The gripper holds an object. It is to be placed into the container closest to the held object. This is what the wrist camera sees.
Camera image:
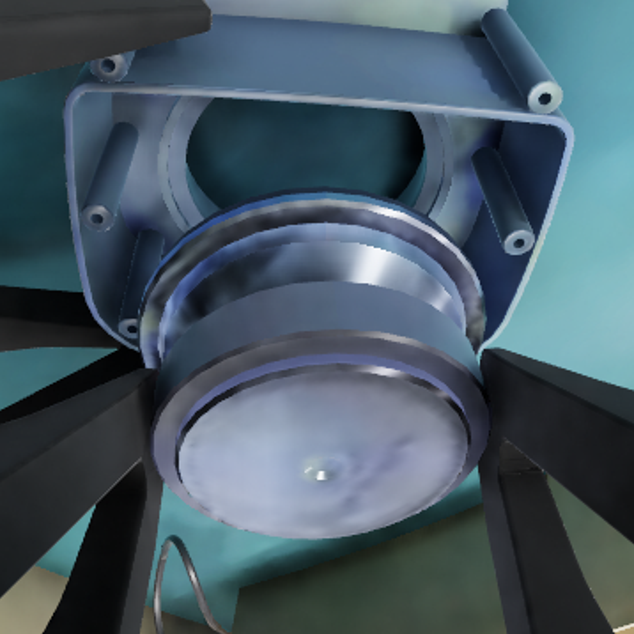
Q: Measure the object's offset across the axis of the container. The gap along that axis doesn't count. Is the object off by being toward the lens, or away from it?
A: Away from the lens, 2.9 mm.
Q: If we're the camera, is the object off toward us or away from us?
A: away from us
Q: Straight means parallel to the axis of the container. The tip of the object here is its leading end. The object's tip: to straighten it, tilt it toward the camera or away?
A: Toward, by 2°.
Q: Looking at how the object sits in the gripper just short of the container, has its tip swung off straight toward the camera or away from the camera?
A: Its tip has swung 2° away from the camera.
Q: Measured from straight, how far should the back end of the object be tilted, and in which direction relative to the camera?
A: 2°, away from the camera
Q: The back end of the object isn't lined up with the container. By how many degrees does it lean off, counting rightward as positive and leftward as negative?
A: +2°
